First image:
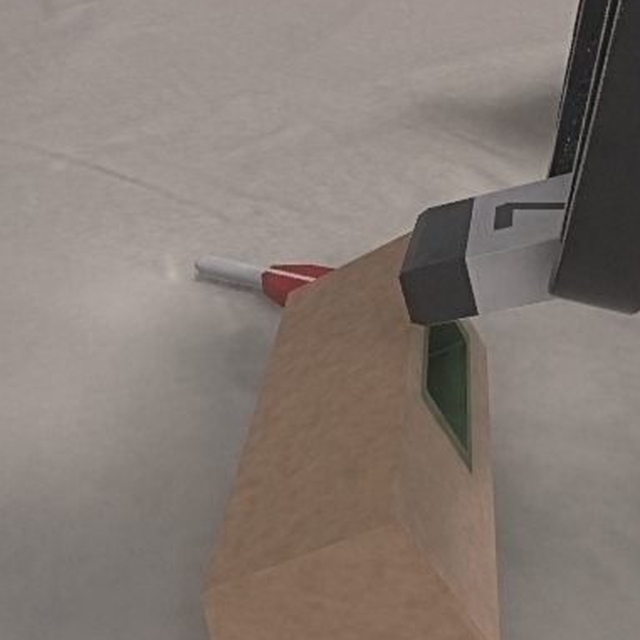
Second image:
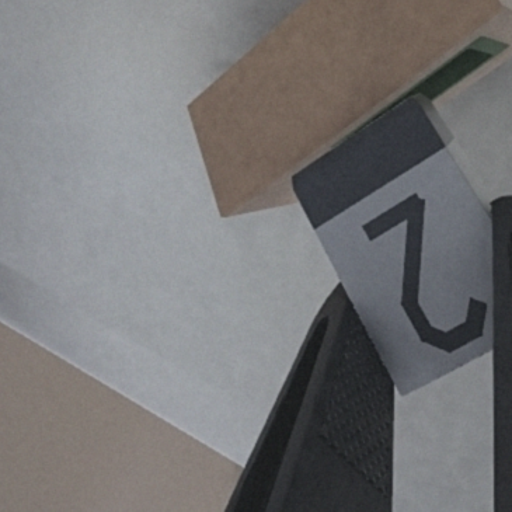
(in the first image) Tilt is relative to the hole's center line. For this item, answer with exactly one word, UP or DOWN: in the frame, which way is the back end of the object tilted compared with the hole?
DOWN

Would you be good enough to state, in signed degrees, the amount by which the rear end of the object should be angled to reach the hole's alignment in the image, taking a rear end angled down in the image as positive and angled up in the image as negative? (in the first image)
-13°

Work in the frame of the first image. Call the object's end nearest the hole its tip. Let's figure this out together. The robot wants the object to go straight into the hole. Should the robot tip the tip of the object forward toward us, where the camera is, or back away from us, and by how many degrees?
Back away from us, 4 degrees.

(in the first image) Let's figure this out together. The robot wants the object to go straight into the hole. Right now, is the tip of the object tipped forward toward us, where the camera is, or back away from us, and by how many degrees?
Forward toward us, 4 degrees.

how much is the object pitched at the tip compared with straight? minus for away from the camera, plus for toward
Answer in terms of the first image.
+4°

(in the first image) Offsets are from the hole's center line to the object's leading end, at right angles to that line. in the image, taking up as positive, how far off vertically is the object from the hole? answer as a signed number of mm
+15.1 mm

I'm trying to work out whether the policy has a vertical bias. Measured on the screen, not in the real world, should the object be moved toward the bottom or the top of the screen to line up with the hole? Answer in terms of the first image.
Bottom

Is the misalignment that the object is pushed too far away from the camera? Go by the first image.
No

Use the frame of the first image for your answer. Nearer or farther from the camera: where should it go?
farther

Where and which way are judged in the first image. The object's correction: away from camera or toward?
Away from the camera.
